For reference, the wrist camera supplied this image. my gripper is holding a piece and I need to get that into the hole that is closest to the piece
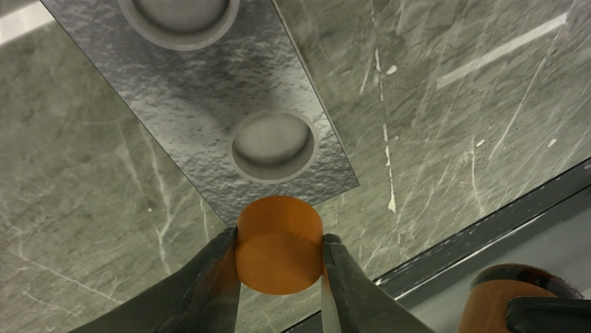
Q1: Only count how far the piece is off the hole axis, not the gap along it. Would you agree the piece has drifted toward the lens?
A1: No
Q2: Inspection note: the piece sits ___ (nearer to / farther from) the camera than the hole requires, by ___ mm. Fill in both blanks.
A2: Farther from, 7.0 mm
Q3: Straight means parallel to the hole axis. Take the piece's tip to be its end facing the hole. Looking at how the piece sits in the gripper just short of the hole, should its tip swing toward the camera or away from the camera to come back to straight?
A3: Its tip should swing 5° toward the camera.
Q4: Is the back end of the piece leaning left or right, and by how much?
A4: Left, 8°
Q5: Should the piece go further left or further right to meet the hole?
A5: right
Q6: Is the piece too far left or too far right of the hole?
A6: left
